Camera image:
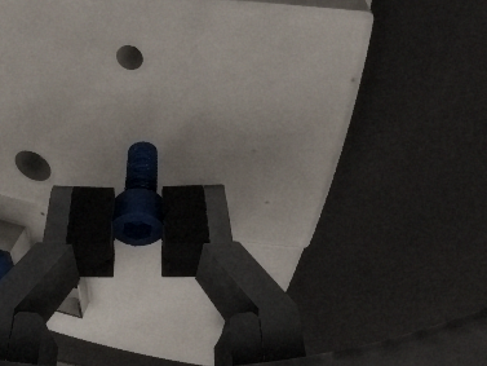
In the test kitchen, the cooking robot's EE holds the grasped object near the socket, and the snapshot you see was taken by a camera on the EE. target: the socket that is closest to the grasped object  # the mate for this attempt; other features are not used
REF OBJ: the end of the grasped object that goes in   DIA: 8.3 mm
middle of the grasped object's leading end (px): (142, 151)
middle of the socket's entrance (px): (129, 57)
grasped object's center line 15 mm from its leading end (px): (140, 189)
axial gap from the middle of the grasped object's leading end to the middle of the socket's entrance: 30.3 mm
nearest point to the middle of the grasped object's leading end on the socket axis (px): (99, 110)
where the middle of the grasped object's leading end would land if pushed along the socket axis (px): (164, 93)

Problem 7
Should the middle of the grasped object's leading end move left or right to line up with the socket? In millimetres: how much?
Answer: 15.5 mm left

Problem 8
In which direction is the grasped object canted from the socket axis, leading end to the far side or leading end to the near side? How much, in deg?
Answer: 4° to the far side

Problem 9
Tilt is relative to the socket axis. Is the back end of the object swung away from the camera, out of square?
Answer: No

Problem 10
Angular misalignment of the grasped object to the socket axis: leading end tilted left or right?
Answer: left

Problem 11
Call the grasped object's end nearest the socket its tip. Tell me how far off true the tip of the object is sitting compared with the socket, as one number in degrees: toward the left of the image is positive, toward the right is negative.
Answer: 11°

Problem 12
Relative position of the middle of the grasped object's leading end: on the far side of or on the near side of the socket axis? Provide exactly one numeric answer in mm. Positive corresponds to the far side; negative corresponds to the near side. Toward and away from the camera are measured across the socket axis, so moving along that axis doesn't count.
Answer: +7.0

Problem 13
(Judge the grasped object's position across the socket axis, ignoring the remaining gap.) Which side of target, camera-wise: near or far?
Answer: Far.
